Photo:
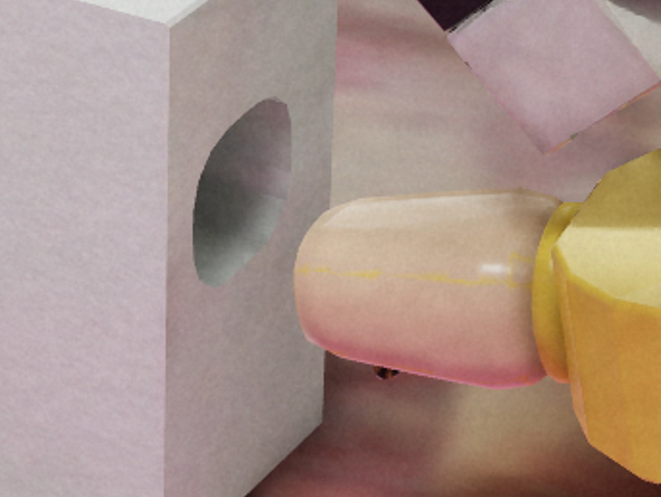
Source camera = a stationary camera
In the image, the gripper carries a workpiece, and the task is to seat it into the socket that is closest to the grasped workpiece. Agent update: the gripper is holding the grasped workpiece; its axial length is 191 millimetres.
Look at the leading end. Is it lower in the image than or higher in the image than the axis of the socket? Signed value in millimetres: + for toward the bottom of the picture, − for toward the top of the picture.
8
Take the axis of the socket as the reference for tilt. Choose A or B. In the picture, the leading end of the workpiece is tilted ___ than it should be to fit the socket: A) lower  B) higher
A
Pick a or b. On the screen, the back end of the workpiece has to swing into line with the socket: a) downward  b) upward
a
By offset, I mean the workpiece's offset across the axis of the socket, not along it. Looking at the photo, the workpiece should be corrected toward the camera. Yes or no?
No
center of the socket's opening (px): (243, 191)
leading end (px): (317, 275)
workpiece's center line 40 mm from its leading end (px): (594, 293)
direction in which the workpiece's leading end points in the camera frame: [-0.87, -0.03, 0.49]
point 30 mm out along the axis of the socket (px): (433, 247)
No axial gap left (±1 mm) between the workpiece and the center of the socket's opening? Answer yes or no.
no
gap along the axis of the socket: 18 mm
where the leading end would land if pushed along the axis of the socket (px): (206, 241)
